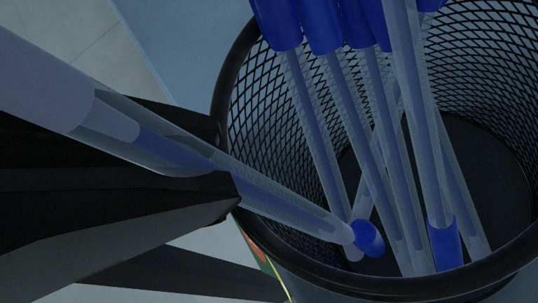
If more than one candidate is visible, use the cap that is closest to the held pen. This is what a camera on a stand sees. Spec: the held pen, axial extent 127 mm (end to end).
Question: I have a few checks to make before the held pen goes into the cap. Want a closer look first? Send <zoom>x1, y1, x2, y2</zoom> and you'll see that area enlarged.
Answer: <zoom>310, 190, 410, 290</zoom>
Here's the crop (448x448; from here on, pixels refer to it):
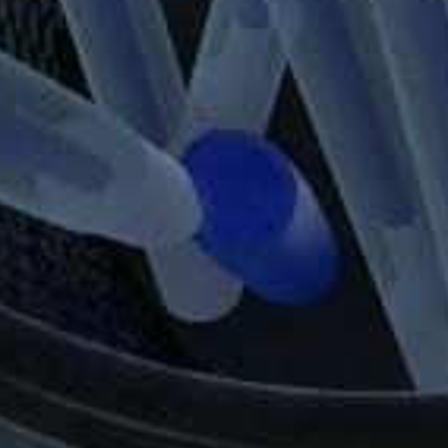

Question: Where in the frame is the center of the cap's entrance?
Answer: (232, 191)

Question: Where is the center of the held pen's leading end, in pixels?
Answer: (203, 226)

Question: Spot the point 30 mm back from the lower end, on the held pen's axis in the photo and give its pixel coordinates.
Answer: (62, 158)

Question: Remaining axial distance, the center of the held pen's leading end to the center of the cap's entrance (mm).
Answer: Hard to tell when looking along the axis: about 0 to 7 mm. A look from the side would settle it.

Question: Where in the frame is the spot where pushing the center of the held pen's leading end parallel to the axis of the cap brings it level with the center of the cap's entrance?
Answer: (210, 233)

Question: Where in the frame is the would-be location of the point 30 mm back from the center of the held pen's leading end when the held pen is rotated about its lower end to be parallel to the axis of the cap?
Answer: (124, 151)

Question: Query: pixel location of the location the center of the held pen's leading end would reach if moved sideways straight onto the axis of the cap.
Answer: (225, 183)

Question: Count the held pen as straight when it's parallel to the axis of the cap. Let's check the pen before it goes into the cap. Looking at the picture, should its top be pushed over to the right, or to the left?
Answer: Right

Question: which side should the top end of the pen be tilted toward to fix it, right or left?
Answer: right

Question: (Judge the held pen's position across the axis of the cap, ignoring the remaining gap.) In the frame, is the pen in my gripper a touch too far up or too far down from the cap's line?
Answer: down

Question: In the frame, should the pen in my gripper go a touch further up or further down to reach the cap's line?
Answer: up

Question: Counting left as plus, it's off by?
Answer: 2 mm

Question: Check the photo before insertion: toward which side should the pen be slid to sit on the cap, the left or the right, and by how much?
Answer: The right, 2 mm
